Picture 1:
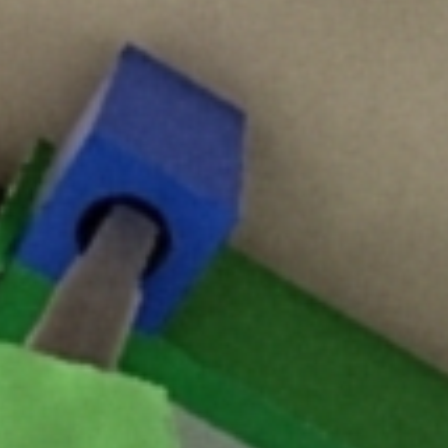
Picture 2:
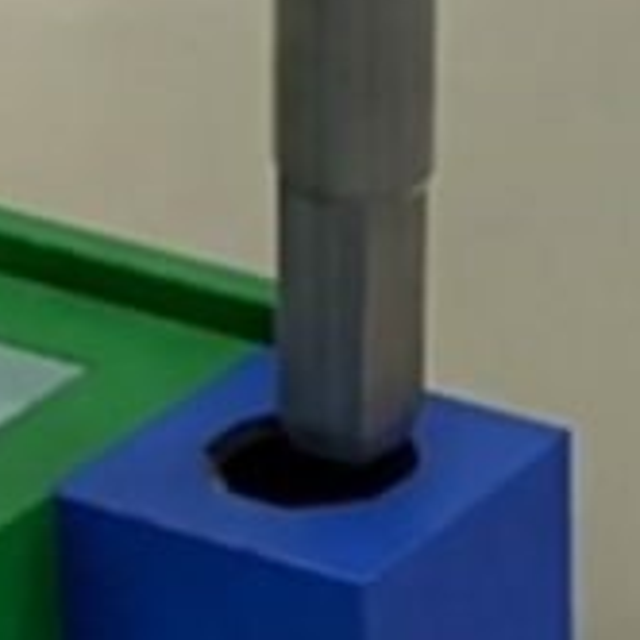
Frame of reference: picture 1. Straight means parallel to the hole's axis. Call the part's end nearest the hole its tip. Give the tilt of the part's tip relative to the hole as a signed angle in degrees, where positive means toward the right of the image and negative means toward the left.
+4°
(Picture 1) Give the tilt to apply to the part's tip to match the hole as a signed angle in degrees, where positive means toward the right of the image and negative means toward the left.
-4°
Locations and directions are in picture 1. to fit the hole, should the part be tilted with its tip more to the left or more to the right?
left
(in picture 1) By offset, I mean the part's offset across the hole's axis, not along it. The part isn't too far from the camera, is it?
No, it isn't.
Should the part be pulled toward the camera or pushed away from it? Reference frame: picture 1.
pushed
